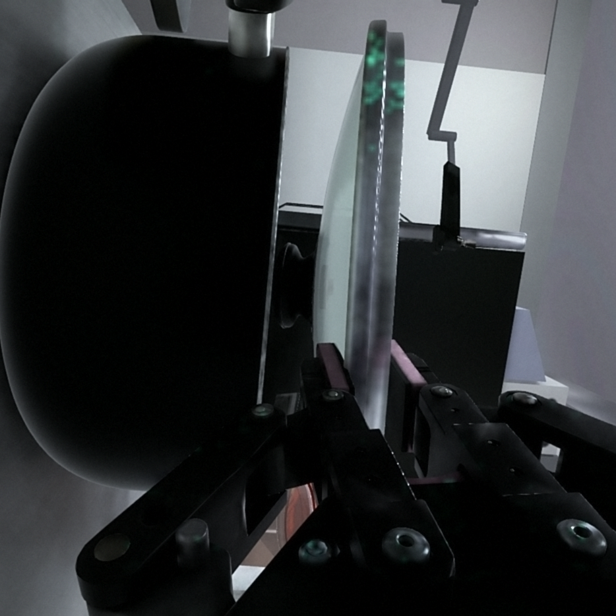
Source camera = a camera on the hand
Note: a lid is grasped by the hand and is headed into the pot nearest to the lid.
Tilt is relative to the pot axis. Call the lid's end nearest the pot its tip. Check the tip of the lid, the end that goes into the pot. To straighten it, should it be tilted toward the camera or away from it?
Toward the camera
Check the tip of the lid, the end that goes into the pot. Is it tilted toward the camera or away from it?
Away from it
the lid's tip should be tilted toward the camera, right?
yes
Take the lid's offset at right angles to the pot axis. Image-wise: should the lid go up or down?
Up
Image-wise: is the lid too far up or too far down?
Too far down
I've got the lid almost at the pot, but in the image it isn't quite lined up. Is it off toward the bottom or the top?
bottom
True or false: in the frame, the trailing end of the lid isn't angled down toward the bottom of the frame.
True
